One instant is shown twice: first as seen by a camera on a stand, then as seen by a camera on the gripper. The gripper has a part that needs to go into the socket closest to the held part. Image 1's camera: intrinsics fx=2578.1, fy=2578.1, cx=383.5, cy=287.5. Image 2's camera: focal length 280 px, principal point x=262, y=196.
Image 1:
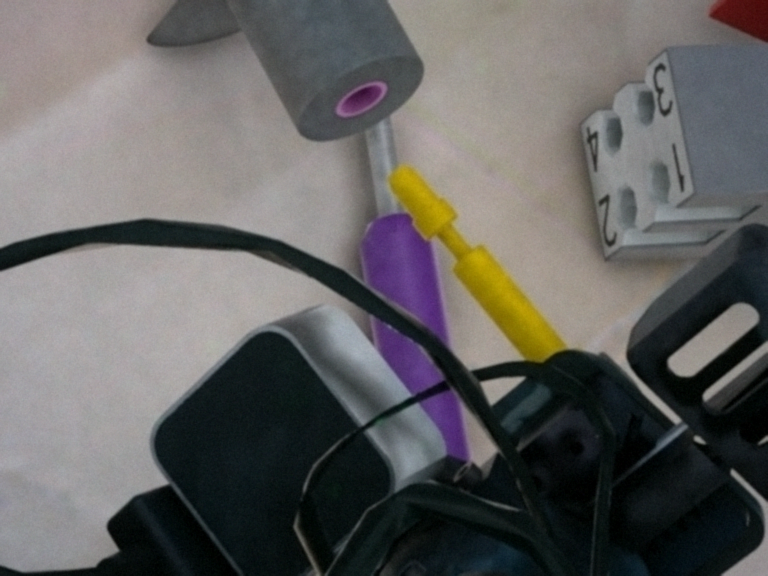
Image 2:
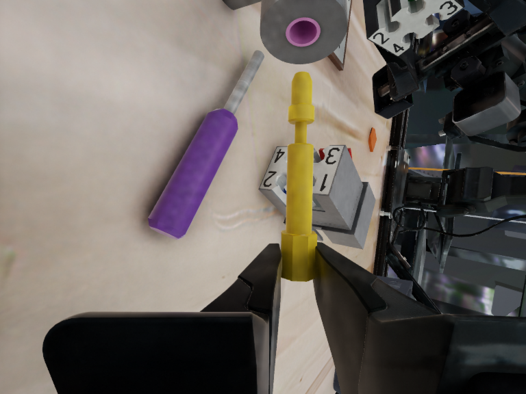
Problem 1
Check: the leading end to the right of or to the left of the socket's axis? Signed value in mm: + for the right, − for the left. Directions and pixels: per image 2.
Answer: -0.4

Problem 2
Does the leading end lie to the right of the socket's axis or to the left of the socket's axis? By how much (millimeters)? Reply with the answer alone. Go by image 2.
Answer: left, 0.4 mm

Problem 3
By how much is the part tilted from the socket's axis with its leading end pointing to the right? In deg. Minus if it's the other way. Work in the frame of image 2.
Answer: 1

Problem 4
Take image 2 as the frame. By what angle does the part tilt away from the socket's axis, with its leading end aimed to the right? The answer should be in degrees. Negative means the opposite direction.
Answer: 1

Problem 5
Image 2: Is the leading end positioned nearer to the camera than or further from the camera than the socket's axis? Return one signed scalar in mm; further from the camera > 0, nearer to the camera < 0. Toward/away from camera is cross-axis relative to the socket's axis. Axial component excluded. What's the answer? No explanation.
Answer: -1.7

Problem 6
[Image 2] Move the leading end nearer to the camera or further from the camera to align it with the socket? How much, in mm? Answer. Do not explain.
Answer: further, 1.7 mm

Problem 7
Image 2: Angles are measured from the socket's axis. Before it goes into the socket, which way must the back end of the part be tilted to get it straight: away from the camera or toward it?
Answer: The back end must be tilted 20° toward the camera.

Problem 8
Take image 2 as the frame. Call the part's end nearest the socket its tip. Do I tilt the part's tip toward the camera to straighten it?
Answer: No.

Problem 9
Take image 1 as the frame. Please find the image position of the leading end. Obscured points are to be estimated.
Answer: x=395, y=171

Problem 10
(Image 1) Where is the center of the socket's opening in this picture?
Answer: x=361, y=99

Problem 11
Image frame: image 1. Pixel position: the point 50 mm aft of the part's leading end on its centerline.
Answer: x=533, y=337

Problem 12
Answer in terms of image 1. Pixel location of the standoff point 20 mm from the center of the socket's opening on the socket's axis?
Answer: x=400, y=167

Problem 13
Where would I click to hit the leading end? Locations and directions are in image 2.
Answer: x=302, y=73

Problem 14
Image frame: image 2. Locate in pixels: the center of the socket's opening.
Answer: x=302, y=32

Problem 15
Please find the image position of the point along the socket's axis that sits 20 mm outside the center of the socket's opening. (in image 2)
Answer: x=303, y=75

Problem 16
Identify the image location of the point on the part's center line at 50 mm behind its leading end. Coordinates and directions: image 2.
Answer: x=299, y=211

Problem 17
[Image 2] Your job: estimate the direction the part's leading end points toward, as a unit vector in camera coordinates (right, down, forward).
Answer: [0.01, -1.00, -0.05]

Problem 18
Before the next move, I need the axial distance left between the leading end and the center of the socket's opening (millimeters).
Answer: 20.6 mm

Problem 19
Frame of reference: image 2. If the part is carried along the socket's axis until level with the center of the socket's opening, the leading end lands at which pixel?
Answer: x=302, y=29

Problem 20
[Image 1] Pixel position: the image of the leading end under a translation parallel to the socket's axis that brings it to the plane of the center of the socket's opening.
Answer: x=355, y=100

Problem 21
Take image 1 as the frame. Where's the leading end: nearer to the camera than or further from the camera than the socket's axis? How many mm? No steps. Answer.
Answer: nearer, 1.2 mm

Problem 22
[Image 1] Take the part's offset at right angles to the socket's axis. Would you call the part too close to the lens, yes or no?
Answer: Yes
